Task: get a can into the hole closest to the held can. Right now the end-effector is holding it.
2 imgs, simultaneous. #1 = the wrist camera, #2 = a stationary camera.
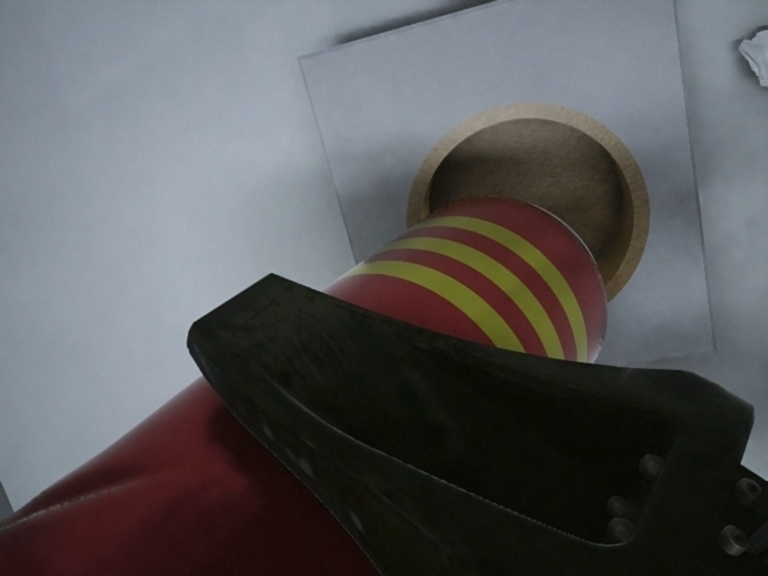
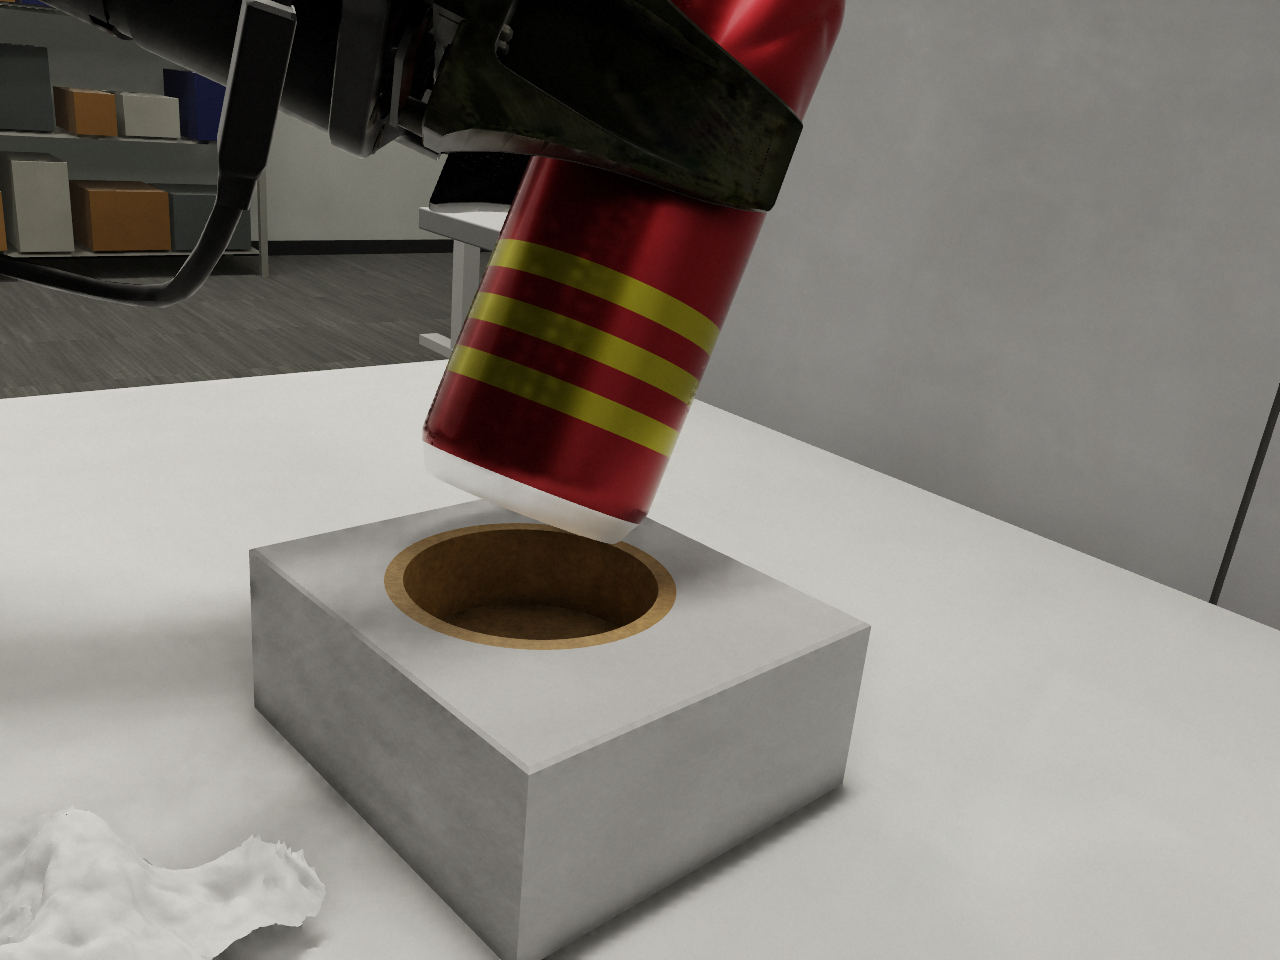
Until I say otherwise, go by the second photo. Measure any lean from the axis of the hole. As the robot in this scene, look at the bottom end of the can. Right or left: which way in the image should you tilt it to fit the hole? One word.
right

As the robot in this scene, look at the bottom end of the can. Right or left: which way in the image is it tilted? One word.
left

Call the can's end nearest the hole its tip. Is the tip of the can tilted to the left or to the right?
The tip is tilted to the left.

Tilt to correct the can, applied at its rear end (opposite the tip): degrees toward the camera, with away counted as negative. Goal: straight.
18.2°

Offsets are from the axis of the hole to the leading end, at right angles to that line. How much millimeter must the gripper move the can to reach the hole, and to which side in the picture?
3.6 mm to the right

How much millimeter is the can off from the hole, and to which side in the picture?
3.6 mm to the left

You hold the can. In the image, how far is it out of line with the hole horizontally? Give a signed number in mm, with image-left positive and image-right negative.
+3.6 mm

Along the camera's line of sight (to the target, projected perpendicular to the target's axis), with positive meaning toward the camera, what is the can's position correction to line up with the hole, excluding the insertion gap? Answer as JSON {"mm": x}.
{"mm": 12.9}

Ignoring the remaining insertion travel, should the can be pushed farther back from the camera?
No.

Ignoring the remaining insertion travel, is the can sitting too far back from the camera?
Yes.
